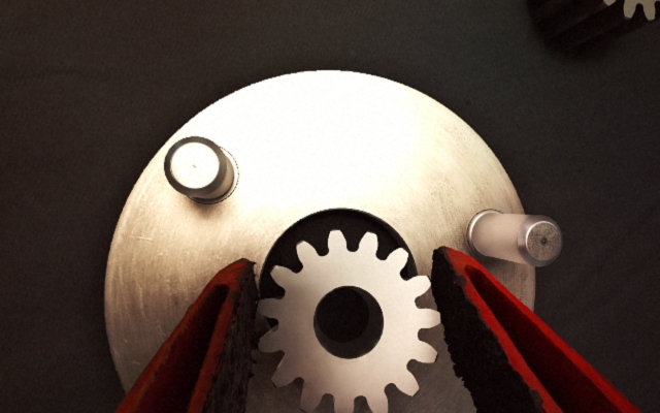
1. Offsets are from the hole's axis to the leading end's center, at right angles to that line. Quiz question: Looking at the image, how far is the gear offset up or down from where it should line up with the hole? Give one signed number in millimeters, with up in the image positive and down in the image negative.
-4.9 mm
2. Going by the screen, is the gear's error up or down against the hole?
The error is down on the screen.
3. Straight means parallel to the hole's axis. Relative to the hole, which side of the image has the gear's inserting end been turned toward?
Right
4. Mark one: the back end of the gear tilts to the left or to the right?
left
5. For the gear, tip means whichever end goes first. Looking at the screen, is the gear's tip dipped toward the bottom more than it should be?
Yes
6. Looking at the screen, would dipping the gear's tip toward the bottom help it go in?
No
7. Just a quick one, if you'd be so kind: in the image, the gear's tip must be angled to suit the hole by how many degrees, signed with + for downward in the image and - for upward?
-12°
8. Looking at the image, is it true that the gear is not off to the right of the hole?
Yes
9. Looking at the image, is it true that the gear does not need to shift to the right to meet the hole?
No
